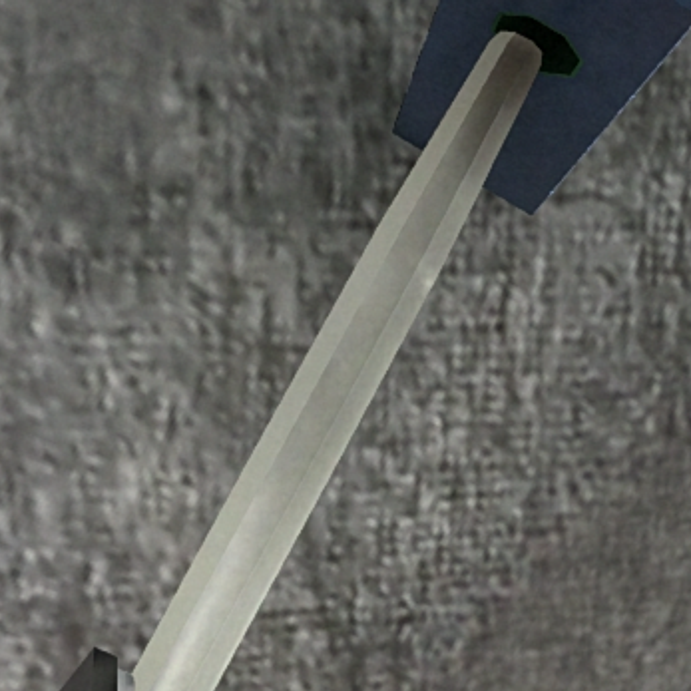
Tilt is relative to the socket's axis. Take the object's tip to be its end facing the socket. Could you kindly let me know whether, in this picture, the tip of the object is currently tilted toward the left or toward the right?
The tip is tilted toward the left.
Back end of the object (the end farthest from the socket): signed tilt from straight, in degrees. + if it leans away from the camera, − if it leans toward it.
5.5°
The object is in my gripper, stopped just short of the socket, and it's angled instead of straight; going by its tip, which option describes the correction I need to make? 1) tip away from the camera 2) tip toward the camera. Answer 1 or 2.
1
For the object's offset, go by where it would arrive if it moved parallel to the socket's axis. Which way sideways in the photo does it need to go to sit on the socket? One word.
right
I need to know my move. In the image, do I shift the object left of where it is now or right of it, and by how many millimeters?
Right of it, 1.8 mm
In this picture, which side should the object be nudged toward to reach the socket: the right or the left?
It should be nudged toward the right.
